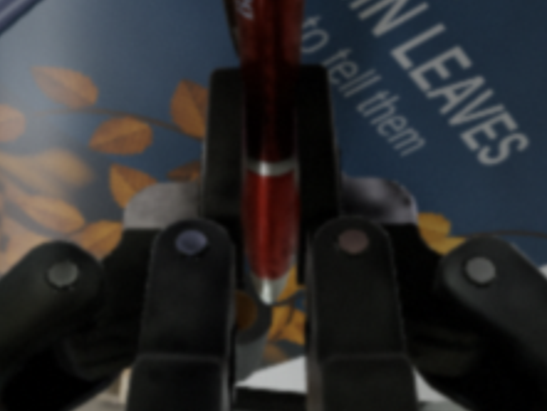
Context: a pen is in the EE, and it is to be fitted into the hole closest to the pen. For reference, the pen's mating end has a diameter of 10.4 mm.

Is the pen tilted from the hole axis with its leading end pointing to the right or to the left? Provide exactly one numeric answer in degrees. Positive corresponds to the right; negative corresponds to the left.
8

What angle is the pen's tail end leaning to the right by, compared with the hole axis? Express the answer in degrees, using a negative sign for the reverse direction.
-8

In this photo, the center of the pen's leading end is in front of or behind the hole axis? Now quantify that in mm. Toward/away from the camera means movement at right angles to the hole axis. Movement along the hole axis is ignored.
In front, 1 mm

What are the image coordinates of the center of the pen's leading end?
(269, 297)

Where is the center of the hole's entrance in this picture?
(233, 310)

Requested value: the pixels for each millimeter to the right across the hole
3.7

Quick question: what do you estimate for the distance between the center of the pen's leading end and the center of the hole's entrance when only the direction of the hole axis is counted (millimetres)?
11 mm

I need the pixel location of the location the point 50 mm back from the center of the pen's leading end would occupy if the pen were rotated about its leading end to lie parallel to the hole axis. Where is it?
(302, 170)

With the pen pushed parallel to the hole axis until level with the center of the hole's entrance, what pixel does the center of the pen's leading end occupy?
(263, 319)

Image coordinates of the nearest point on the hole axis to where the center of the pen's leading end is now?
(237, 288)

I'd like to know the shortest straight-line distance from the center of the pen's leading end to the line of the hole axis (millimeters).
8 mm

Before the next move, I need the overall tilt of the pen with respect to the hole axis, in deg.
8°
